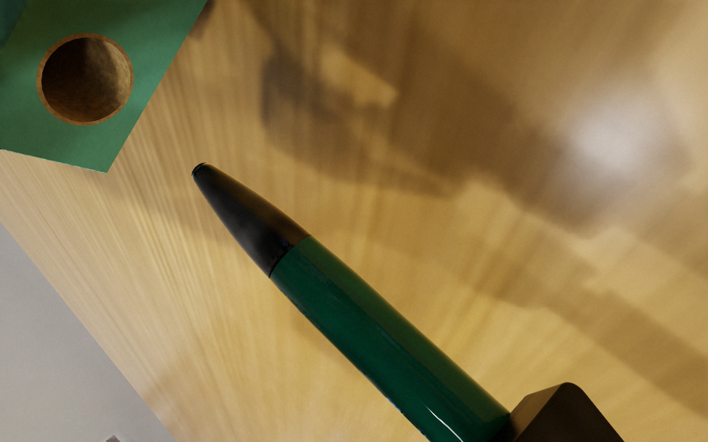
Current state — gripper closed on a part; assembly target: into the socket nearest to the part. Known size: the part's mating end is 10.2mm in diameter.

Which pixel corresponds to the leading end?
(198, 168)

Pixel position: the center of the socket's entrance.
(90, 82)

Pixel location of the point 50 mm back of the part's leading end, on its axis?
(429, 387)

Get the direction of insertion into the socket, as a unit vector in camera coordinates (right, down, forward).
[-0.84, -0.52, 0.18]

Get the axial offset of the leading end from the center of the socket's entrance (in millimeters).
28.9 mm

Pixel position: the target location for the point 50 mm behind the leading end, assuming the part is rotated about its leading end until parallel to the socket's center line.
(462, 340)

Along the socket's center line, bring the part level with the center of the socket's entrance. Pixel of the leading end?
(78, 90)

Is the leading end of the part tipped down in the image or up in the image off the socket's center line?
up

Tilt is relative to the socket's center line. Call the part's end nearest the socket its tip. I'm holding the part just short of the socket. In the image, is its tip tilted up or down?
Up

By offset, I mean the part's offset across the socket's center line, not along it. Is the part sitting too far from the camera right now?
No

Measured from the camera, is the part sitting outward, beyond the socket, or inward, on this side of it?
Inward
